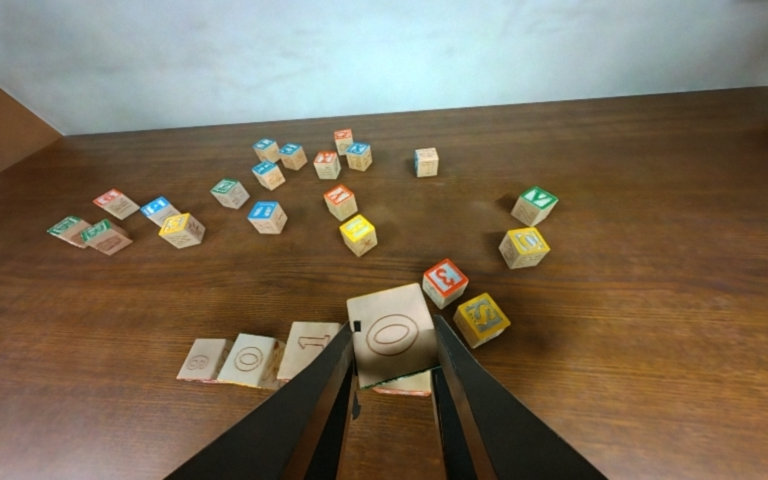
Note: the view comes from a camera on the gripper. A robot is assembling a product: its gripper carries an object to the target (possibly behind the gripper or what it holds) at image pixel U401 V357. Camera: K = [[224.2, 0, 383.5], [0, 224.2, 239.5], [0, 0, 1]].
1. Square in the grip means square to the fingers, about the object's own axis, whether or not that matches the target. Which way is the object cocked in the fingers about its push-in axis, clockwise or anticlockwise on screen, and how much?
anticlockwise, 15°
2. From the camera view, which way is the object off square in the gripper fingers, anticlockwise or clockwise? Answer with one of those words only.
anticlockwise
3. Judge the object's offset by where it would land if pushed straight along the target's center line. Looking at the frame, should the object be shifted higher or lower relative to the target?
Lower
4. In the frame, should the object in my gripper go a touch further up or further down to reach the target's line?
down
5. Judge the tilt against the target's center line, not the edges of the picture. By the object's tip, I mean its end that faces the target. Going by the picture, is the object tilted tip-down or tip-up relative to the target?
tip-up
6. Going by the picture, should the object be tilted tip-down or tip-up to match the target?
tip-down
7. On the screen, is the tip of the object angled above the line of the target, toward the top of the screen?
Yes
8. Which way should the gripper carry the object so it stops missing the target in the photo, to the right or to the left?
It should carry it to the right.
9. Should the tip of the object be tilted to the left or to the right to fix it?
The tip should be tilted to the right.
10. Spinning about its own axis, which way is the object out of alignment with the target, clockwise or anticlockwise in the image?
It's out anticlockwise.
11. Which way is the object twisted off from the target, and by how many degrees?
Counterclockwise, 17°
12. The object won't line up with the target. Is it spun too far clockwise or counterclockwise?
It's spun 17° too far counterclockwise.
